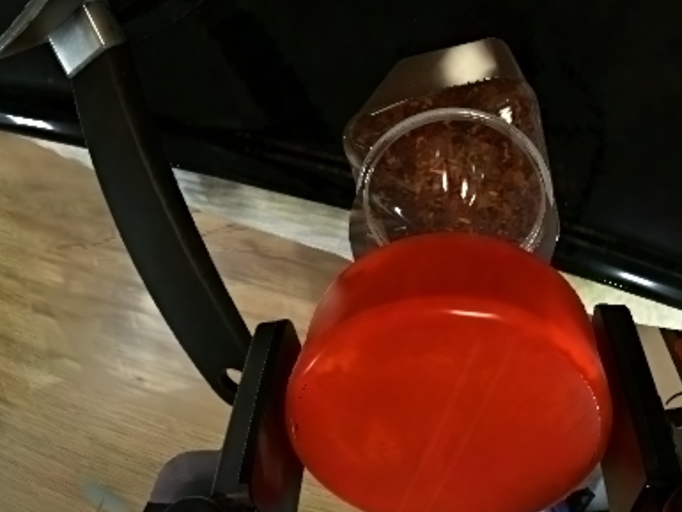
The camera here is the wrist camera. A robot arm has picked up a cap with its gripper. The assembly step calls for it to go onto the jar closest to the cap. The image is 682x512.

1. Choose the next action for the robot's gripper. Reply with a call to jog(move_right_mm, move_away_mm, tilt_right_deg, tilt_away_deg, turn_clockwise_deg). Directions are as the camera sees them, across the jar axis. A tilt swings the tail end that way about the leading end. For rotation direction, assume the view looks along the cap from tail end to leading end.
jog(-1.2, -8.3, 0, 2, 0)
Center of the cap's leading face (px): [449, 362]
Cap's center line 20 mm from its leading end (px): [446, 438]
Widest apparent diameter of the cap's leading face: 285 px
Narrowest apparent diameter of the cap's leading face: 223 px
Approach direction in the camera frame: [0.03, -0.60, 0.80]
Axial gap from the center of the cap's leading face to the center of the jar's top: 34.8 mm
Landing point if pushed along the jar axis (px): [454, 269]
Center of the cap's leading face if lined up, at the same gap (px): [445, 329]
